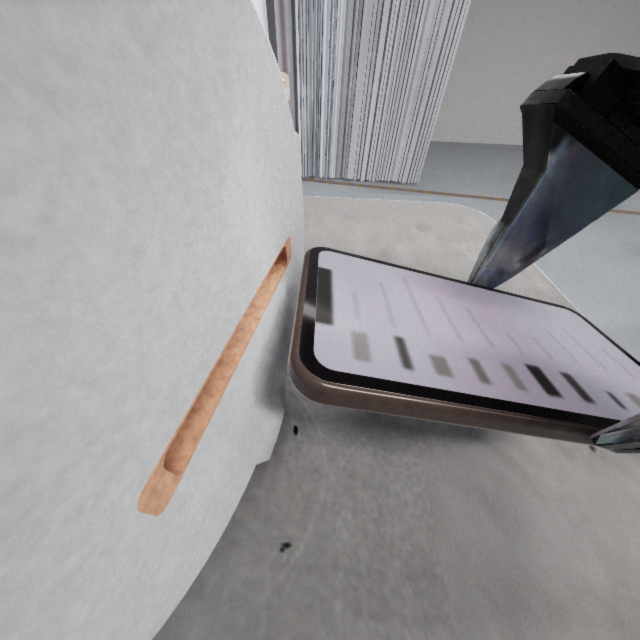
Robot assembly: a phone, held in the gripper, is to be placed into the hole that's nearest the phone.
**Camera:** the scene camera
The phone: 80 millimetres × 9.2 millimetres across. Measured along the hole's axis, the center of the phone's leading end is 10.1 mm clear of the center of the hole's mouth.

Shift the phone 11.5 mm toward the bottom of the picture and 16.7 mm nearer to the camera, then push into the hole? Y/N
No. Tilt the phone's tail end 2.3° toward the top of the picture and 14.8° nearer to the camera, pivoting on its leading end. Turn it 7.0° anticlockwise, as seen from its tail end. Then make that move, and push it straight in.
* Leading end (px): [298, 297]
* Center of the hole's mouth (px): [249, 324]
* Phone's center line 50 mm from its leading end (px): [421, 323]
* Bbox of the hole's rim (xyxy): [164, 249, 286, 475]
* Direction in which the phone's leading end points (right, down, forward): [-0.97, -0.20, -0.14]
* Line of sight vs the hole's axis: 67.9°
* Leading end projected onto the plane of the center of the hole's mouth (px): [271, 293]
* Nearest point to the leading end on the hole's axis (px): [280, 329]
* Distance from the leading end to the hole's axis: 20.3 mm
